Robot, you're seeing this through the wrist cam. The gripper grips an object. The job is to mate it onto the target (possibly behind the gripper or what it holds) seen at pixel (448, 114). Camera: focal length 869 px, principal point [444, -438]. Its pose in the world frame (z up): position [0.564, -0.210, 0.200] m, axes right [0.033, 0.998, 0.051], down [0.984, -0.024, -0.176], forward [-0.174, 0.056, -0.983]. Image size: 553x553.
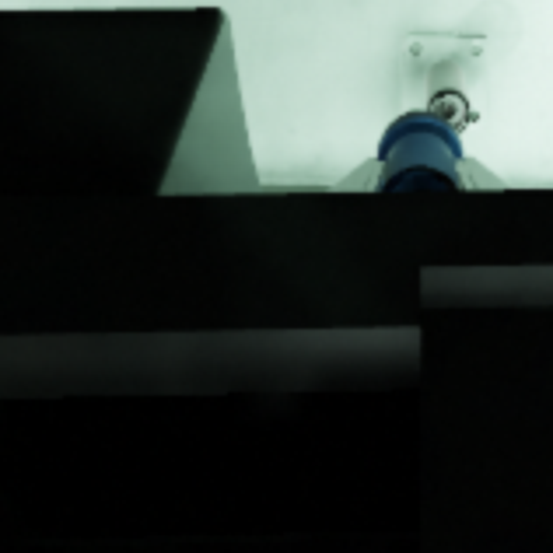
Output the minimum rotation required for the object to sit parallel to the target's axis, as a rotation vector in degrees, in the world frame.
[-2, -5, 0]
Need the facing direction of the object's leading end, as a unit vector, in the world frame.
[-0.09, 0.03, -1.00]
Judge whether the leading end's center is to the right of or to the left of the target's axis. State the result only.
left
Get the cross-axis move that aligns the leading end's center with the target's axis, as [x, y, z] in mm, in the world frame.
[3.1, 5.8, 0.0]
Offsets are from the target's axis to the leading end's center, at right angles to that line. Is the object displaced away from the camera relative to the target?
No
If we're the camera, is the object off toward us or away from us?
toward us
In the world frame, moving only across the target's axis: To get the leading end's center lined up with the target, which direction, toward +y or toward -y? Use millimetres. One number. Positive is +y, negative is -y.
5.8
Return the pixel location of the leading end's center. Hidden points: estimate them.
[420, 153]
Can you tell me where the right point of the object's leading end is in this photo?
[463, 148]
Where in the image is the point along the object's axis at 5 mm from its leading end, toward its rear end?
[420, 172]
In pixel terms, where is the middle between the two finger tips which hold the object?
[415, 184]
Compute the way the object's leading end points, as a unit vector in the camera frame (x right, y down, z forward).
[-0.02, 0.08, 1.00]
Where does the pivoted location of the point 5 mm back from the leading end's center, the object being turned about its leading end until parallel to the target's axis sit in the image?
[421, 169]
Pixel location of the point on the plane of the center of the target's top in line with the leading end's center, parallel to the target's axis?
[417, 97]
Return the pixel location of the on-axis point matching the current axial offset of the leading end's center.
[456, 172]
